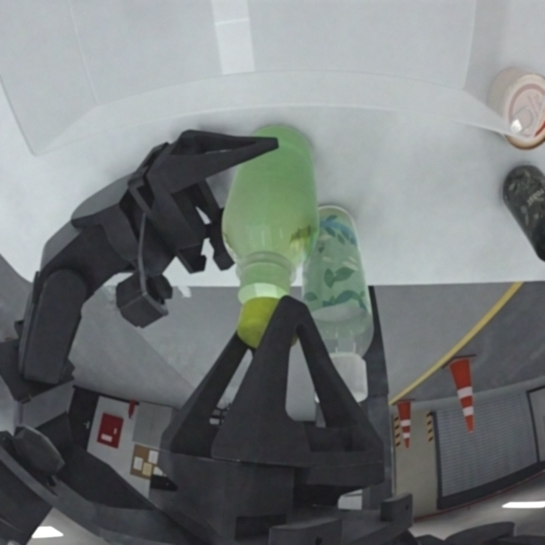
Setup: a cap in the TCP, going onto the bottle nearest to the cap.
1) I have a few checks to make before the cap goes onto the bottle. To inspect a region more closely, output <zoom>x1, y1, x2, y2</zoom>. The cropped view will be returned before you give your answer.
<zoom>200, 270, 320, 390</zoom>
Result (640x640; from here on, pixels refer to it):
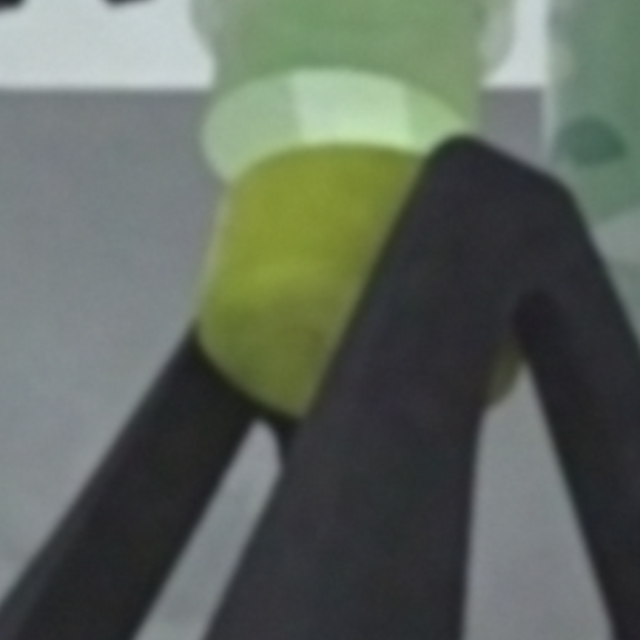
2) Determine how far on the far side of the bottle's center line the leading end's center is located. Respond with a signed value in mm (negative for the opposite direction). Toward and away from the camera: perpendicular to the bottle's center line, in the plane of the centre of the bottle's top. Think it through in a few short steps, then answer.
Leading end at [378, 238], bottle at [339, 152]
Gap along the axis ≈ 5.8 mm
Pushed straight on, it lands at [382, 187]
Its miss has a component of 31.0 px further from the camera
Scale that way ≈ 5.66 px/mm
Offset = 31.0 / 5.66 = 5.5 mm
So: 5.5
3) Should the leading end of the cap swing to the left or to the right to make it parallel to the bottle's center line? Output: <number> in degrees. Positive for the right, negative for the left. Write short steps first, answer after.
Leading end at [378, 238]
10 mm back along its center line: [362, 329]
If it were straight, that would be at [371, 332]
The difference has a component of 9.3 px to the left
At about 11.04 px/mm, that's 9.3 / 11.04 = 0.8 mm
Its back end leans asin(0.8 / 10) = 5° that way, so its leading end points to the right
So: -5
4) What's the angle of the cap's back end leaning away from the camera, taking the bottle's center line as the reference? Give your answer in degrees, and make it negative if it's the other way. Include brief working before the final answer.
Leading end at [378, 238]
10 mm back along its center line: [362, 329]
If it were straight, that would be at [371, 332]
The difference has a component of 2.2 px nearer to the camera
At about 4.87 px/mm, that's 2.2 / 4.87 = 0.5 mm
Its back end leans asin(0.5 / 10) = 3° that way, so its leading end points further from the camera
So: -3
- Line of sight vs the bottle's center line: 57°
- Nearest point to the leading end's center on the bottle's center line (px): [333, 204]
